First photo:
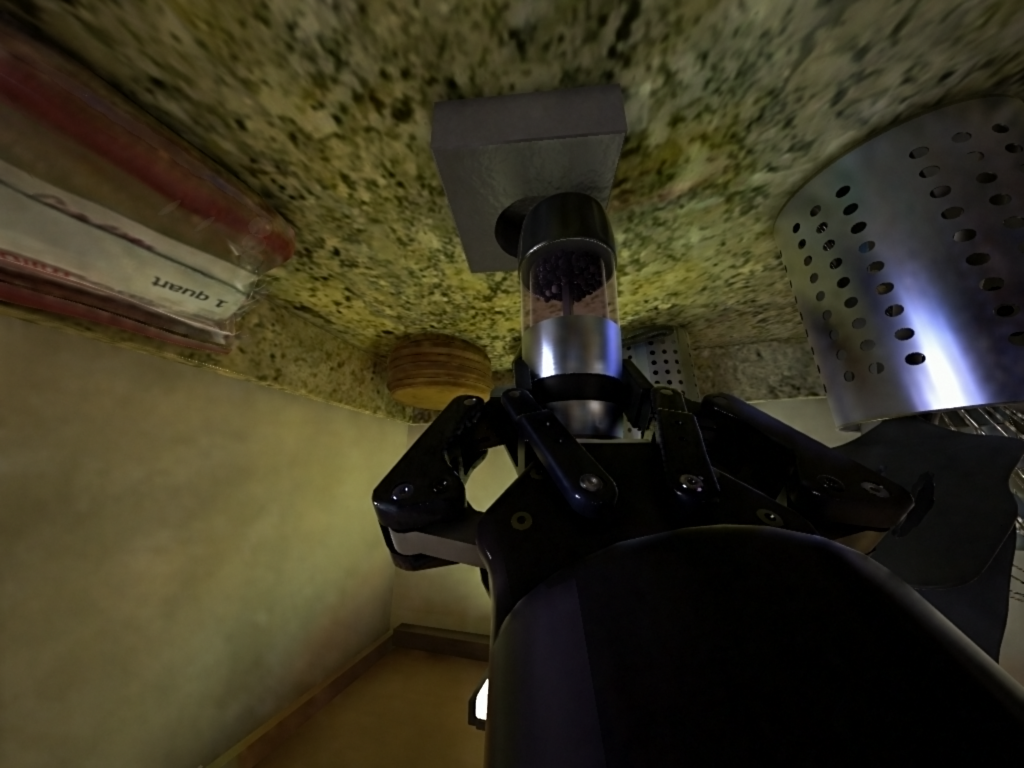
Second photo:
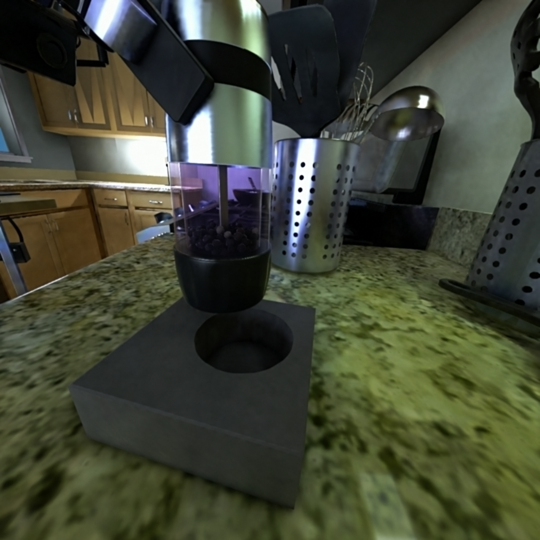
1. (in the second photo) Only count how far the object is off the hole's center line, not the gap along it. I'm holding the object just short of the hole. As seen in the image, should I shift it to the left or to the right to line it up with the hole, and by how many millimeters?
To the right, 12.7 mm
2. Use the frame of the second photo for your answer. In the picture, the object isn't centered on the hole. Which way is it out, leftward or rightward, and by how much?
Leftward, 12.7 mm
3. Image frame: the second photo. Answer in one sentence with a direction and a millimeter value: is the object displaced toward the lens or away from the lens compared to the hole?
It is displaced 24.0 mm away from the lens.
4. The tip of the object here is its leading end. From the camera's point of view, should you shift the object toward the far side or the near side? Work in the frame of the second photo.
The near side
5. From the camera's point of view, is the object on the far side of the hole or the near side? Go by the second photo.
The far side
